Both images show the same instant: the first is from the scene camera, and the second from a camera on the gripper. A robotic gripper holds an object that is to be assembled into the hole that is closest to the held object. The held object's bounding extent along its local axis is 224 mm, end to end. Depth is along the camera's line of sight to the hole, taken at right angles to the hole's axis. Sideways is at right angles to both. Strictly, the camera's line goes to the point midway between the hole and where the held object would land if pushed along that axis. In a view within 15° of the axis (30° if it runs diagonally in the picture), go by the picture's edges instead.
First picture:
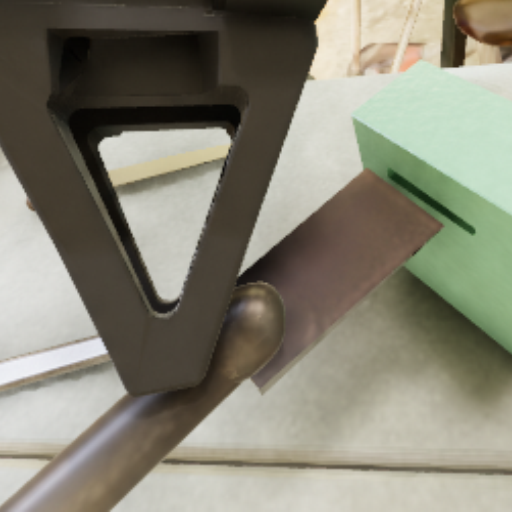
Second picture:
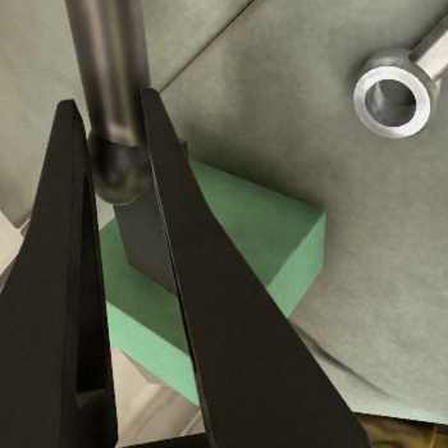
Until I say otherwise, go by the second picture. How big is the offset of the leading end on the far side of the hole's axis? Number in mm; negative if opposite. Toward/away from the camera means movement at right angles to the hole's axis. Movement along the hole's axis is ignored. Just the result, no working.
-5.9
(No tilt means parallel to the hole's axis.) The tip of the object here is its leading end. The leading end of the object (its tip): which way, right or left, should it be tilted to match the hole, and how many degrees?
Right, 3°
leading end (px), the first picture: (403,195)
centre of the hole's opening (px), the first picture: (428,199)
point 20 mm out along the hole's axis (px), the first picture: (380,245)
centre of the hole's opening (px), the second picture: (164,281)
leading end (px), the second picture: (163,285)
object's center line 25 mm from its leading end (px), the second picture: (154,230)
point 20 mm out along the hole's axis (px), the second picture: (154,241)
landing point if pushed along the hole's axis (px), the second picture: (166,295)
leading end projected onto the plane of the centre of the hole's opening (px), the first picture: (416,183)
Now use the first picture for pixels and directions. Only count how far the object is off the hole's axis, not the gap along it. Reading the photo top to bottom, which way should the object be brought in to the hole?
Toward the bottom
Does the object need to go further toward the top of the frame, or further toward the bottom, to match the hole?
Further toward the bottom
